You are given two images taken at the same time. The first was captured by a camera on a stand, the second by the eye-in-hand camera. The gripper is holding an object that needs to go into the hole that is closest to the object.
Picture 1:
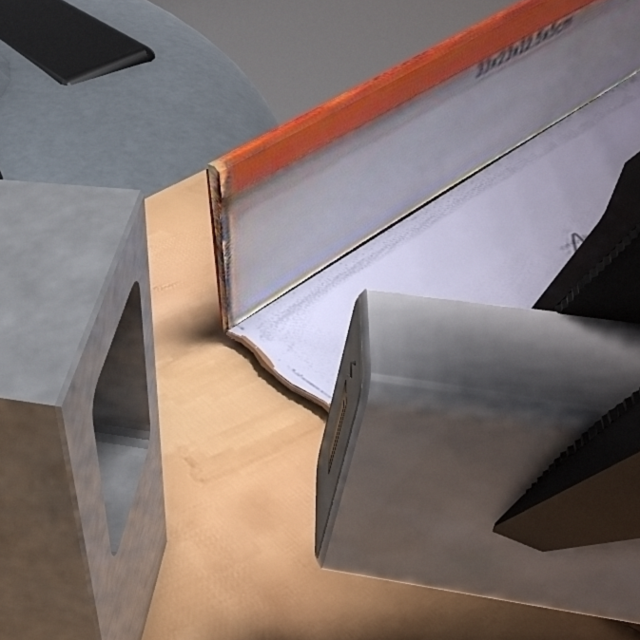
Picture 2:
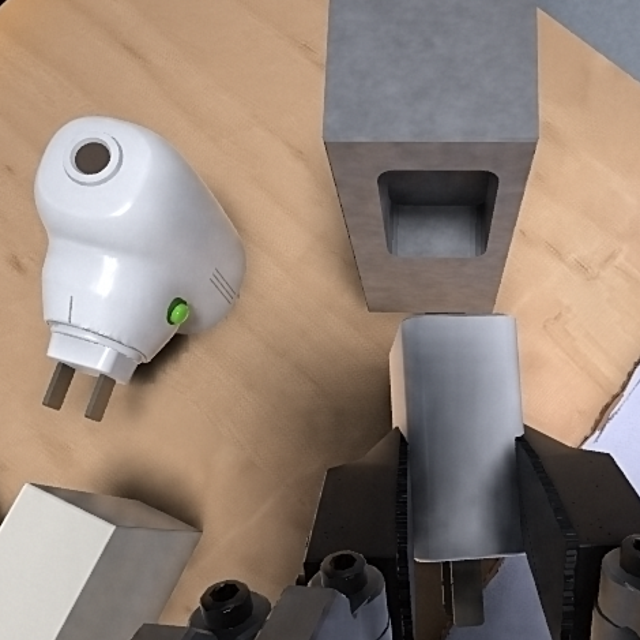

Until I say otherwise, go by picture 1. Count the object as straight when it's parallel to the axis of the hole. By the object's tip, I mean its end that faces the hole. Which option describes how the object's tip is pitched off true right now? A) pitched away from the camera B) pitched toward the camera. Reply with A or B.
B
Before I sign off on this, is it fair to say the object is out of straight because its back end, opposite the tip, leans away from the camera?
Yes
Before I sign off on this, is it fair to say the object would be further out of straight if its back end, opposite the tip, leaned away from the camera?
Yes
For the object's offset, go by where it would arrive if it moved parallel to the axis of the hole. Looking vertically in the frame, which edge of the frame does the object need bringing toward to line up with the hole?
The bottom edge
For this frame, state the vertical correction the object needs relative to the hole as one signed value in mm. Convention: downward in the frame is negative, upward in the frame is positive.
-3 mm
